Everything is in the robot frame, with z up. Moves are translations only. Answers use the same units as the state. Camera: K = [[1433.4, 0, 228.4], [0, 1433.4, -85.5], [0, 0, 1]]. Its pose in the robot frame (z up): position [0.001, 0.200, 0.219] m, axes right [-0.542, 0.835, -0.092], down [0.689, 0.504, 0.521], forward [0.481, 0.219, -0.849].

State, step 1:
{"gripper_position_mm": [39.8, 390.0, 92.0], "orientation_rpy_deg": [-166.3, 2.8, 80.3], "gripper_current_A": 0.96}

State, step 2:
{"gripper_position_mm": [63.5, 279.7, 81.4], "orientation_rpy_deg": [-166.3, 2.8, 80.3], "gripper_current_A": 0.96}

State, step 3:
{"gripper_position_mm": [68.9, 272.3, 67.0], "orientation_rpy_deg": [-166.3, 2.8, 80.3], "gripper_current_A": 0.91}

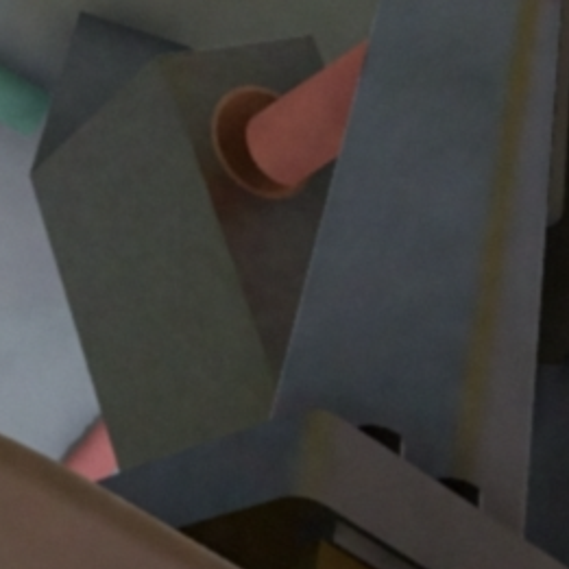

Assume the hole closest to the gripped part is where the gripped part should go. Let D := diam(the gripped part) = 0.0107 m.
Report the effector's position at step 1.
[39.8, 390.0, 92.0]
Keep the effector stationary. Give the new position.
[68.9, 272.3, 67.0]
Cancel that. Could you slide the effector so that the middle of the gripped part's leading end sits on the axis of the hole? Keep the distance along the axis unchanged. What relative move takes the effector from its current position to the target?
[-0.8, -0.5, -2.5]
